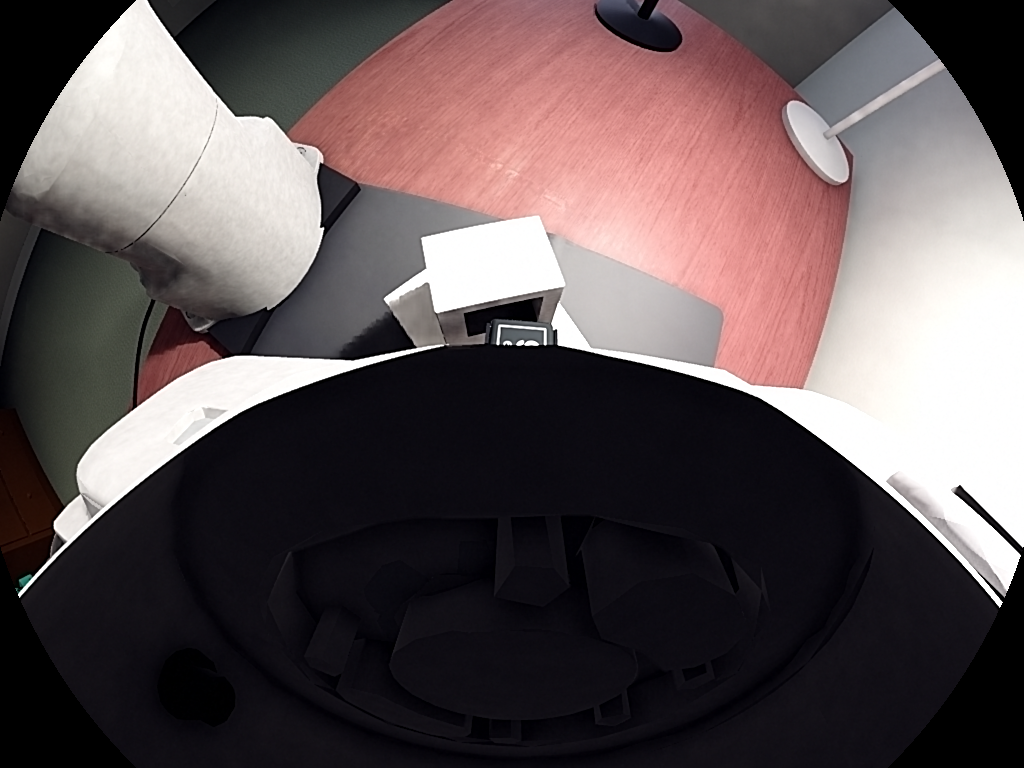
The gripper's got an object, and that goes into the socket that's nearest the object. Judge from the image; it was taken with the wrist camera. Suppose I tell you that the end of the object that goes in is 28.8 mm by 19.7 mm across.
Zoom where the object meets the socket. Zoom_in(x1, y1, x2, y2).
zoom_in(420, 250, 610, 440)
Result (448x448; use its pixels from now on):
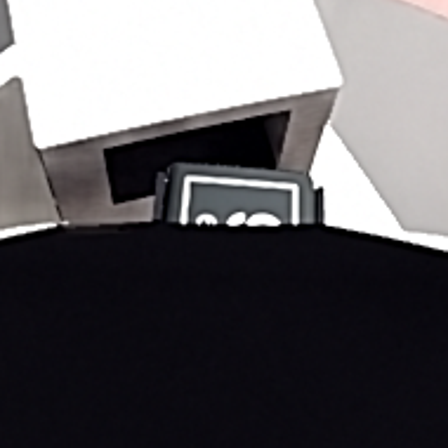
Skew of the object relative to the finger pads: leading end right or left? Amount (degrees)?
0 deg
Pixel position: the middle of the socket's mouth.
(197,159)
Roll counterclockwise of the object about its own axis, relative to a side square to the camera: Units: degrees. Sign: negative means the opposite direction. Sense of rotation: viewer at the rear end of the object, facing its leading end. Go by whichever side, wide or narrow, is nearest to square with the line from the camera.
-2
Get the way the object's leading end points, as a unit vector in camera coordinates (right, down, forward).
[0.05, -0.87, 0.50]
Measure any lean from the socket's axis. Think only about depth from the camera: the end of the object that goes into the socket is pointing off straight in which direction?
Away from the camera
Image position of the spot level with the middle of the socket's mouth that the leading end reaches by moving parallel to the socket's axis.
(227,156)
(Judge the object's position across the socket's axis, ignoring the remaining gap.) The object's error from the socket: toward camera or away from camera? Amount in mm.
Away from camera, 2.7 mm.
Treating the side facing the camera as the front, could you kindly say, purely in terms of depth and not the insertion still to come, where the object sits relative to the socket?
Behind it
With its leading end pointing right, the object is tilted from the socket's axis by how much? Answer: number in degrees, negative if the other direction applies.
15
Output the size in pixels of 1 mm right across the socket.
5.5
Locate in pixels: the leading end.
(238,193)
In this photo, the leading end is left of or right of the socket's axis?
right
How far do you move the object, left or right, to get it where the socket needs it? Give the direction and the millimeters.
5.5 mm left
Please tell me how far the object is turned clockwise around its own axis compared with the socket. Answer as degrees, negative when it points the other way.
2
